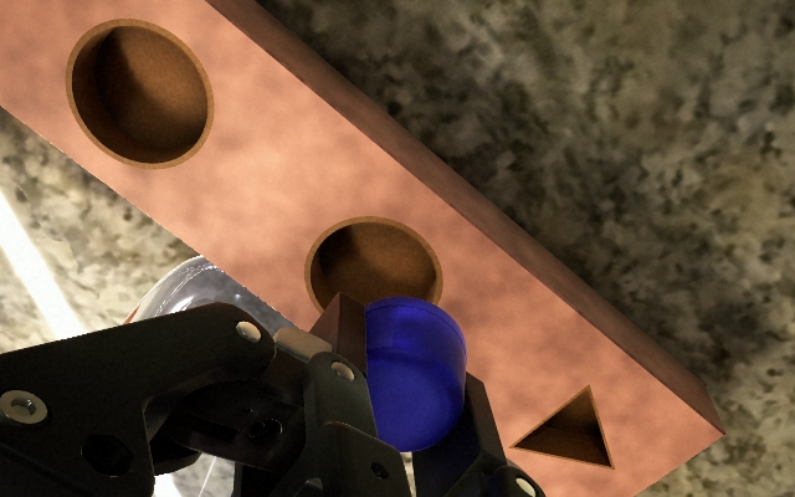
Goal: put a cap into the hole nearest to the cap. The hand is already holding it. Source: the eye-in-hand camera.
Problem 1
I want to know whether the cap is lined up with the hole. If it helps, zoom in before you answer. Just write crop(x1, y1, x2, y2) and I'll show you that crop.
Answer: crop(160, 97, 560, 497)
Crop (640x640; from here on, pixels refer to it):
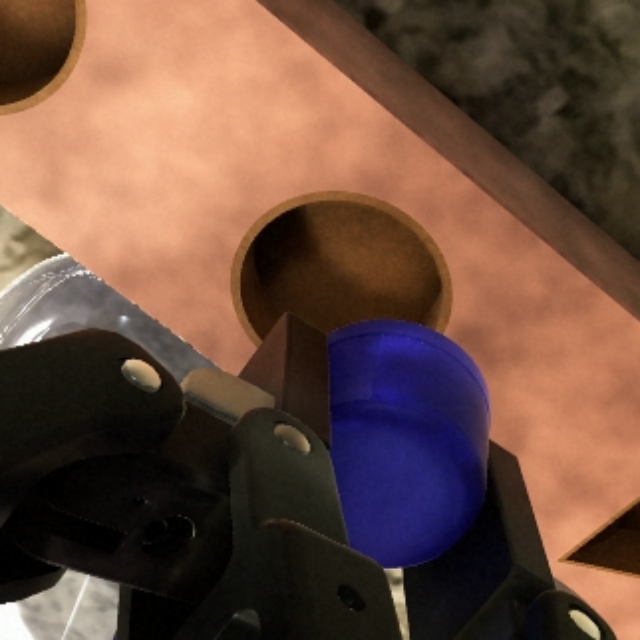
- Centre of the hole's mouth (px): (340, 293)
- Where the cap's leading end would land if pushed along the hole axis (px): (405, 306)
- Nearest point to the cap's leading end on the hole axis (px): (314, 390)
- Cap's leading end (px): (389, 404)
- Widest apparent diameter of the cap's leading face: 201 px
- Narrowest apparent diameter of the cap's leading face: 165 px
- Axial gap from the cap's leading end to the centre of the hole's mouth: 30.8 mm
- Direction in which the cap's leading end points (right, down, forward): [0.10, -0.45, 0.89]
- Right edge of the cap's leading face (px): (488, 425)
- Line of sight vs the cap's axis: 35 degrees
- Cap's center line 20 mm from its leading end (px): (376, 488)
